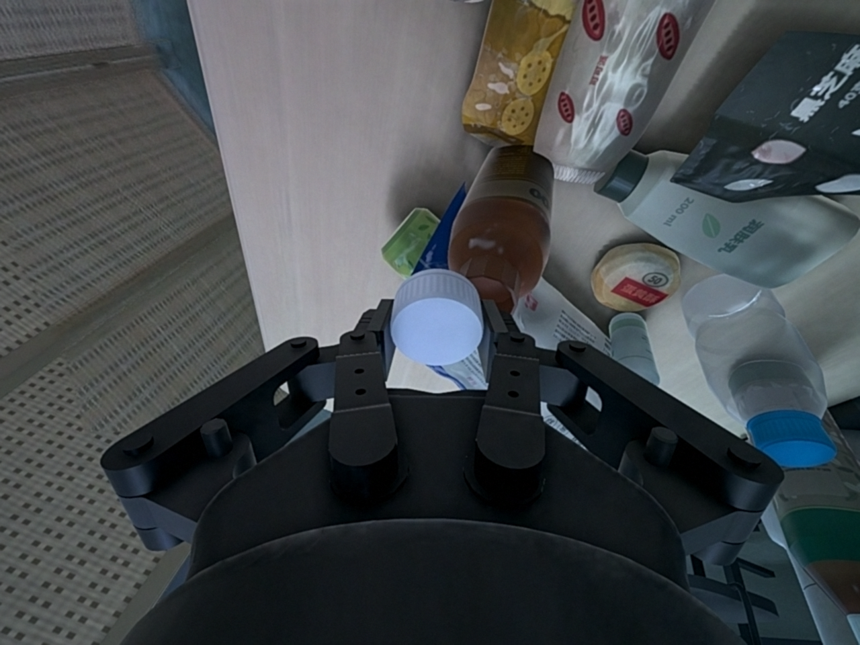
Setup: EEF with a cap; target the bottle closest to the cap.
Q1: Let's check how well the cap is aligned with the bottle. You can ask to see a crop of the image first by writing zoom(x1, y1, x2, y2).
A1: zoom(280, 160, 510, 390)
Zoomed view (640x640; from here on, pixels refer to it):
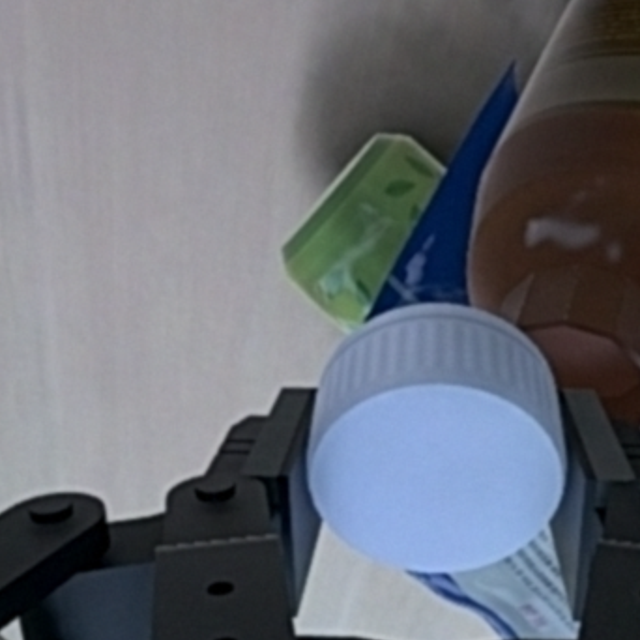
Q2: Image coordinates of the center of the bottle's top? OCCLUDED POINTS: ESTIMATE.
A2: [565, 396]
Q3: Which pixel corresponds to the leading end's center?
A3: [436, 401]
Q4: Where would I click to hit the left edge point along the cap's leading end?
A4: [319, 380]
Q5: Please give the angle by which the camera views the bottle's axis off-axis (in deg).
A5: 41
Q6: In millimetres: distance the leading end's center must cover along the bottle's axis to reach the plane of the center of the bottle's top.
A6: 16.9 mm
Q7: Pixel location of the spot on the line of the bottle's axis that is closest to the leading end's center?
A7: [547, 461]
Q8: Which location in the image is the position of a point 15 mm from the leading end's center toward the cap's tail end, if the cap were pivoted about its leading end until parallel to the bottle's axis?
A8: [409, 465]
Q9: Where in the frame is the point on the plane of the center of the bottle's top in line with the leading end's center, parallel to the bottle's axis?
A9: [462, 339]
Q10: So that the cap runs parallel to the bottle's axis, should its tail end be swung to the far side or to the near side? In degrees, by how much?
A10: 9° to the far side
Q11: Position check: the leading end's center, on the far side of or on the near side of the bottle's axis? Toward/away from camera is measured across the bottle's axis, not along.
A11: Near side
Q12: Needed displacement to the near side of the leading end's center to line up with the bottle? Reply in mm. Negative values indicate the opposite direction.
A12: -4.7
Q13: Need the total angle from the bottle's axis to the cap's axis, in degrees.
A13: 16
